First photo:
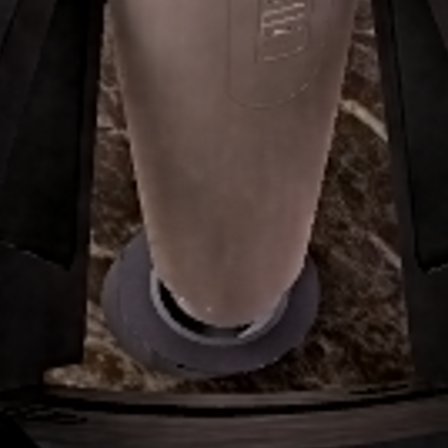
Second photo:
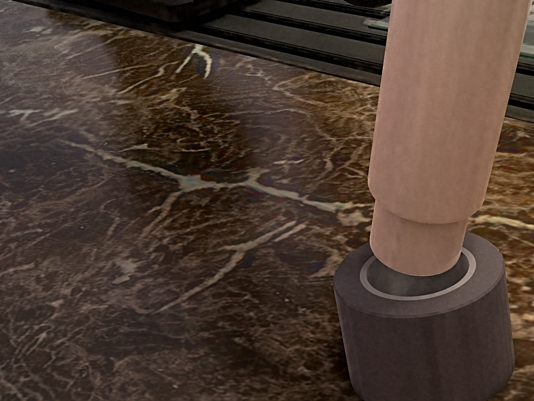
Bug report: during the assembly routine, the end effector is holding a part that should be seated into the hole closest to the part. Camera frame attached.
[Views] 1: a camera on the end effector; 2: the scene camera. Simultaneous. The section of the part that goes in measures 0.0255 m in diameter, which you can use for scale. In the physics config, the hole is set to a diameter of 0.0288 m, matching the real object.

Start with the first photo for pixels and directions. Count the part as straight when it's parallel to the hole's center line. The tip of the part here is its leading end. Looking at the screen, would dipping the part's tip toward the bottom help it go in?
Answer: No
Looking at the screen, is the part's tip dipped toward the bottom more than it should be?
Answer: Yes
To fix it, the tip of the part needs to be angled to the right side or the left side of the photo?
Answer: It needs to be angled to the left side.
